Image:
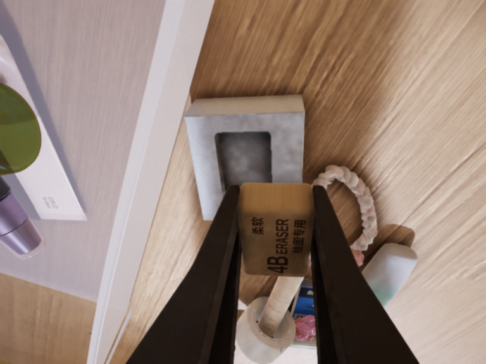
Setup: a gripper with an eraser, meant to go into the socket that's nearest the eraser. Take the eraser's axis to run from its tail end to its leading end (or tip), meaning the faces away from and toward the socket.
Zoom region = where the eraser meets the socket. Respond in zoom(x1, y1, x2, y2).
zoom(170, 70, 390, 290)
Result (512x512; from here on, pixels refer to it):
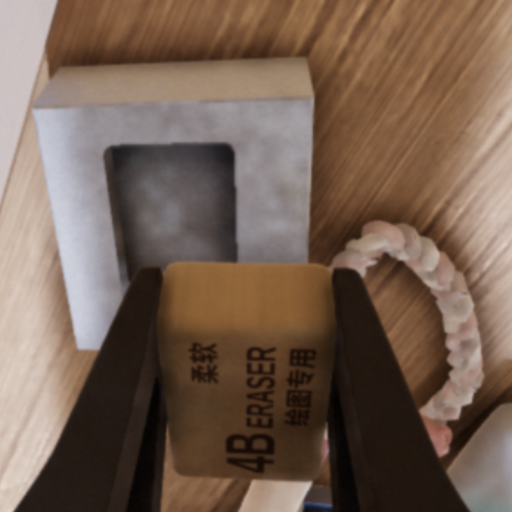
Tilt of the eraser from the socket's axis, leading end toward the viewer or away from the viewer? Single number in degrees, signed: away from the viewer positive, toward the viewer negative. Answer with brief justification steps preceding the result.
Leading end at (246, 345)
10 mm back along its center line: (245, 394)
If it were straight, that would be at (246, 387)
The difference has a component of 7.1 px away from the viewer
At about 4.79 px/mm, that's 7.1 / 4.79 = 1.5 mm
Its tail end leans asin(1.5 / 10) = 9° that way, so its leading end points toward the viewer
So: -9
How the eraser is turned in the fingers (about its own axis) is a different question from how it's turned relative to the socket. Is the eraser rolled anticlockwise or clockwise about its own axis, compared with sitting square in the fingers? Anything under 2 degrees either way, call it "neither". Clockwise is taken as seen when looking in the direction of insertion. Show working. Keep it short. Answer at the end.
Across its leading end, its midline runs from (172, 343) to (322, 347)
Square in the fingers, that would run from (172, 344) to (322, 347)
So it's rolled about 1° clockwise
So: neither
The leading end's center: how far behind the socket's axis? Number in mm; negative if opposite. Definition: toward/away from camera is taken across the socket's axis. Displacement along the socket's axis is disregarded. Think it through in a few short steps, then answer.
Leading end at (246, 345), socket at (174, 231)
Gap along the axis ≈ 36.3 mm
Pushed straight in, it lands at (248, 233)
Its miss has a component of 5.2 px toward the viewer
Scale that way ≈ 4.1 px/mm
Offset = 5.2 / 4.1 = 1.3 mm
So: -1.3
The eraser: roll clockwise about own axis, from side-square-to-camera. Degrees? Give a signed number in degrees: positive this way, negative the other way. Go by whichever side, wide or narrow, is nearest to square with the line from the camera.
-1
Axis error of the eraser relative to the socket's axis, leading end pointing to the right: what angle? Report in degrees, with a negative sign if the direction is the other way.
-1
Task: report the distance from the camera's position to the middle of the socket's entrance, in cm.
14.8 cm
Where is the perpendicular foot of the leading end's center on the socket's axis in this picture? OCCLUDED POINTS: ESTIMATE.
(153, 341)
